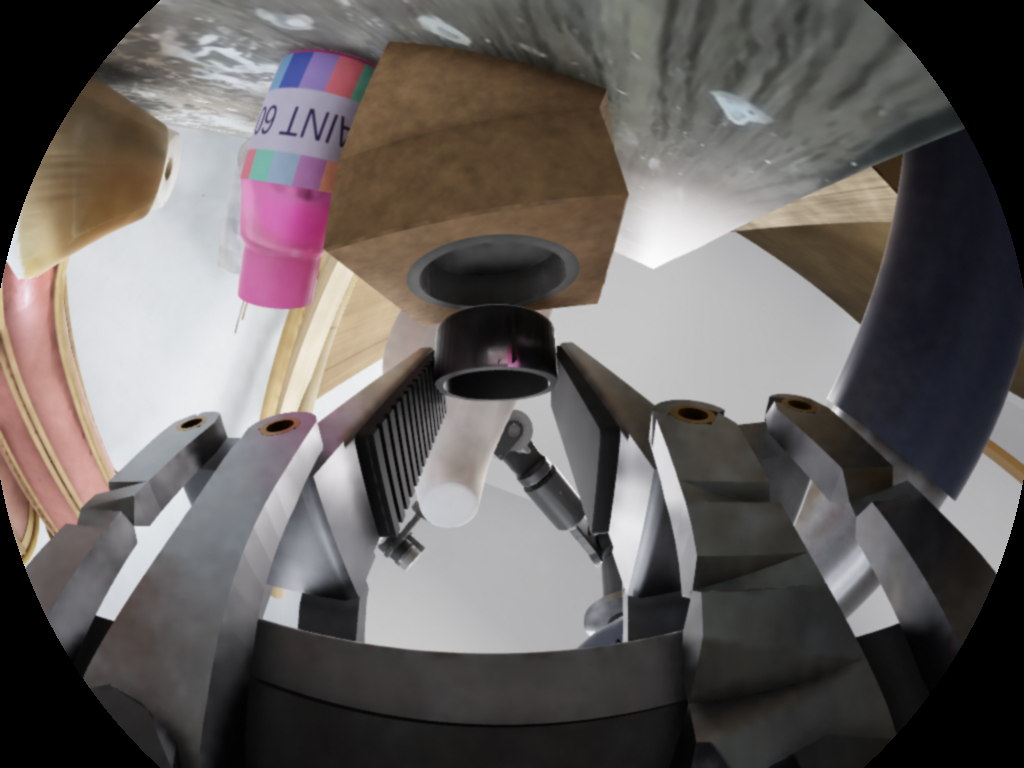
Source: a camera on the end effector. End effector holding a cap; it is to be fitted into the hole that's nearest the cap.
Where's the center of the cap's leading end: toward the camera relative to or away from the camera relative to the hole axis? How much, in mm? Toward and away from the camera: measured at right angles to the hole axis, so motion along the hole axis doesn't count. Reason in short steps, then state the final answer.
Leading end at (495, 330), hole at (493, 279)
Gap along the axis ≈ 8.0 mm
Pushed straight in, it lands at (493, 305)
Its miss has a component of 25.5 px away from the camera
Scale that way ≈ 1.36 px/mm
Offset = 25.5 / 1.36 = 18.8 mm
=> Away, 18.8 mm
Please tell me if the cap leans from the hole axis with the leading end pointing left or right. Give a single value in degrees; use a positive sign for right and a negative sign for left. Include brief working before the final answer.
Leading end at (495, 330)
10 mm back along its center line: (495, 362)
If it were straight, that would be at (497, 363)
The difference has a component of 1.9 px left
At about 3.44 px/mm, that's 1.9 / 3.44 = 0.6 mm
Its tail end leans asin(0.6 / 10) = 3° that way, so its leading end points right
=> 3
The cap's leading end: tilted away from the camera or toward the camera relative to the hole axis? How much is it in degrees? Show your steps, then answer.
If it were straight, the cap would be seen about 73° from end-on
It's seen about 65° from end-on
Its tail end leans 73 - 65 = 8° toward the camera, so its leading end points away from the camera
=> Away, 8 deg
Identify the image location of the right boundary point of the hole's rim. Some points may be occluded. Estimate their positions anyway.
(566, 275)
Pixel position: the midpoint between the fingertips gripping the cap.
(497, 379)
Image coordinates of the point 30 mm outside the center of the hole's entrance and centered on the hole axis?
(503, 397)
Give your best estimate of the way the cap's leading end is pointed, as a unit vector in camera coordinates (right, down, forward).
[-0.04, -0.96, 0.28]
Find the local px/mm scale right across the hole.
3.9
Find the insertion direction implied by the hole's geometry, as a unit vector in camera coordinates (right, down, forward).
[-0.09, -0.99, 0.14]
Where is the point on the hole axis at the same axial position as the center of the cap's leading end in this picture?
(495, 309)
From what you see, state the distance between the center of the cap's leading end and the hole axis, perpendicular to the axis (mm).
18.7 mm
